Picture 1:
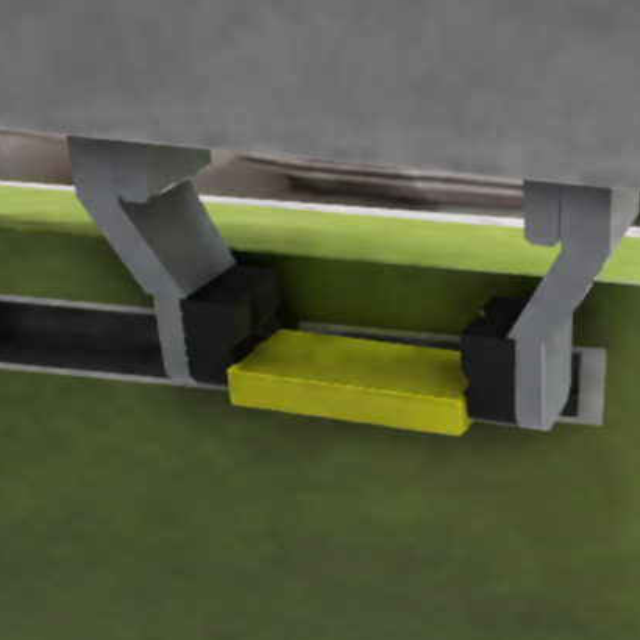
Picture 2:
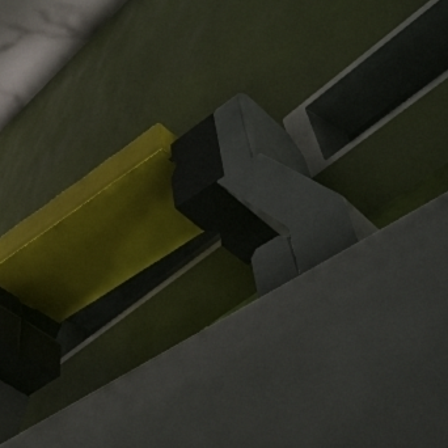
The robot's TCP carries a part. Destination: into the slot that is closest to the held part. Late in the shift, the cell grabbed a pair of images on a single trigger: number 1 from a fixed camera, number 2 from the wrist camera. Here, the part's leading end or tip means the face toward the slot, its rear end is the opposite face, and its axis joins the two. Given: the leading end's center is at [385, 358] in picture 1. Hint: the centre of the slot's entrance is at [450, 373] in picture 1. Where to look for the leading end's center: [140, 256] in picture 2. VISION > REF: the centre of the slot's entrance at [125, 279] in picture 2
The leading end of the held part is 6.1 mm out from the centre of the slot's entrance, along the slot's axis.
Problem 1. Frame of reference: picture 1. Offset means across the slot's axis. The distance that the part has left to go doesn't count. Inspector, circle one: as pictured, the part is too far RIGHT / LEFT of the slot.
Left

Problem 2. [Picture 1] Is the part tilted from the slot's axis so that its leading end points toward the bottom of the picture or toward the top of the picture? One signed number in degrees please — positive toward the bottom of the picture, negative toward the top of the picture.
-4

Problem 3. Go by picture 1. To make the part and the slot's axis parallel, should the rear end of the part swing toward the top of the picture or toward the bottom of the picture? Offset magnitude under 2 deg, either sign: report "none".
Up

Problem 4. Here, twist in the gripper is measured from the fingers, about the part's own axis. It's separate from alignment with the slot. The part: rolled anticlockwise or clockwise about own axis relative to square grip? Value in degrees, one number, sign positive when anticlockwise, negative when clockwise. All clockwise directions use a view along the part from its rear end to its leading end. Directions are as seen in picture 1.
0

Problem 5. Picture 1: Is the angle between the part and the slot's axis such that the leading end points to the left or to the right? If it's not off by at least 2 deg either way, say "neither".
Right

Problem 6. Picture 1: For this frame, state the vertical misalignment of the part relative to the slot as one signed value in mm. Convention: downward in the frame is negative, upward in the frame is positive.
+4.6 mm

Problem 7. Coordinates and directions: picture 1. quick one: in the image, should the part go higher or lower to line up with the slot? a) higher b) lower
b
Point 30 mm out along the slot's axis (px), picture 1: [410, 435]
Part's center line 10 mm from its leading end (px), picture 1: [364, 381]
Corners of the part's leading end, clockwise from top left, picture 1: [276, 328], [497, 355], [498, 390], [279, 361]
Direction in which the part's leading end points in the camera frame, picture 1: [0.25, -0.43, 0.87]
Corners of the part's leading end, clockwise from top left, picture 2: [56, 296], [232, 182], [238, 210], [56, 325]
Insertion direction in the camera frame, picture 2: [0.78, 0.42, 0.46]
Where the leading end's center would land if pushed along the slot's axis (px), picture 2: [165, 268]
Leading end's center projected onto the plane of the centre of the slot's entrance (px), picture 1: [394, 348]

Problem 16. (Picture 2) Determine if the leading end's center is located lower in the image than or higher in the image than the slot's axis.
Higher
